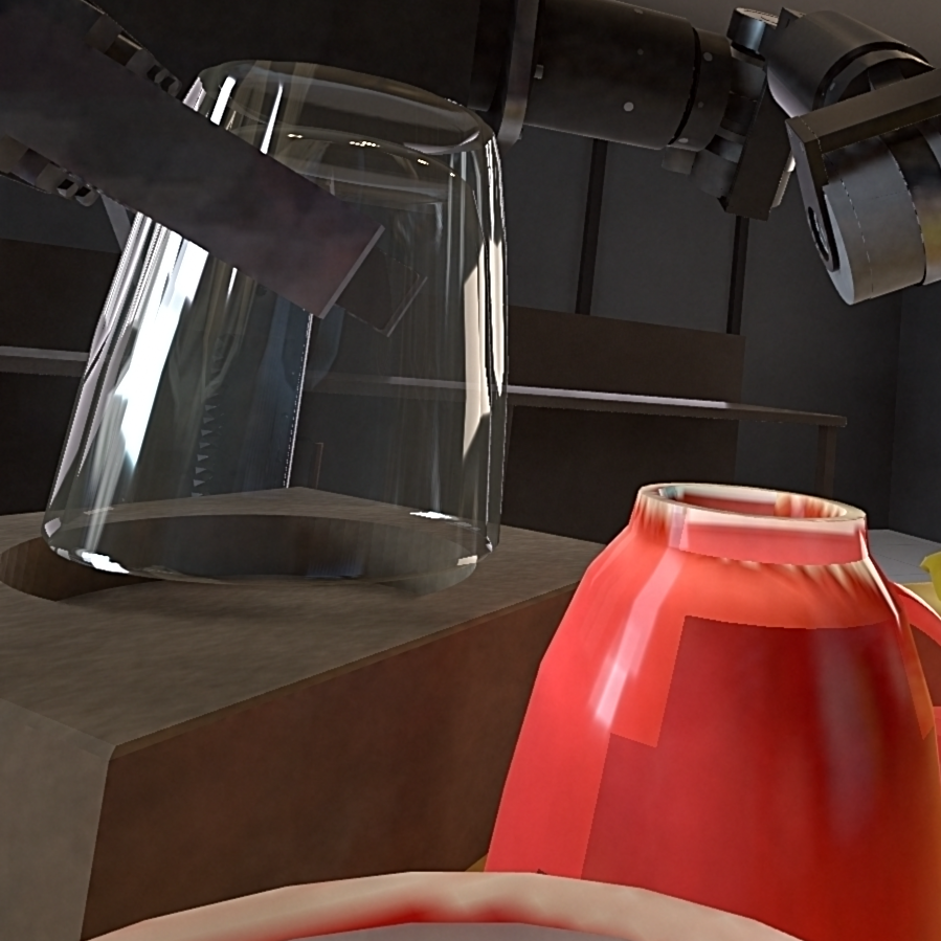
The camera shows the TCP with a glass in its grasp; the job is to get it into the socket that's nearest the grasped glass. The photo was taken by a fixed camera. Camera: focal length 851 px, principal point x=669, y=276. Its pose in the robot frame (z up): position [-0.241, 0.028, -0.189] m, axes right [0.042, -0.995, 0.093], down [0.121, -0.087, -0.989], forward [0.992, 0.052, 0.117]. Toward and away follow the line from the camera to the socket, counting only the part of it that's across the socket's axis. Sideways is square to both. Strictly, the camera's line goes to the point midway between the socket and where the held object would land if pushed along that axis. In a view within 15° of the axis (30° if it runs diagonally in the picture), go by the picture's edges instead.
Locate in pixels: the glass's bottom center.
x=290, y=536
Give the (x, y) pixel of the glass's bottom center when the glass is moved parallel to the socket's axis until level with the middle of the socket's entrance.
x=288, y=553
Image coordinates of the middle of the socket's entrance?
x=260, y=553
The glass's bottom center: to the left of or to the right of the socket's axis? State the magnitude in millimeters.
4.6 mm right
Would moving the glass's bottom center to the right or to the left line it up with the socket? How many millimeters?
4.6 mm left
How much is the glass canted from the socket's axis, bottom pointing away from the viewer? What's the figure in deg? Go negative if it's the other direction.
-1
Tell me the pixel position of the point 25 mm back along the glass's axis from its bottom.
x=311, y=397
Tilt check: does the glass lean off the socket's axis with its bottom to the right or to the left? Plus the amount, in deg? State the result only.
0 degrees
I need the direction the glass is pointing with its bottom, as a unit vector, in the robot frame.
[-0.02, 0.00, -1.00]
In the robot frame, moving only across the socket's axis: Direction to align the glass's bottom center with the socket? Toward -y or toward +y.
+y
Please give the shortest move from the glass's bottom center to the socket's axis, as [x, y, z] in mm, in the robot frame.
[-2.4, 3.9, 0.0]
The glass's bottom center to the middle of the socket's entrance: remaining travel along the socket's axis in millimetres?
3.0 mm
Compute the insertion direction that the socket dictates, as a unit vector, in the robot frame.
[0.00, 0.00, -1.00]
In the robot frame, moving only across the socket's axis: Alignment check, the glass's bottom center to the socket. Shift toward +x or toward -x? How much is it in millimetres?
2.4 mm -x
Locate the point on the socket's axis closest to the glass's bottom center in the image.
x=262, y=536
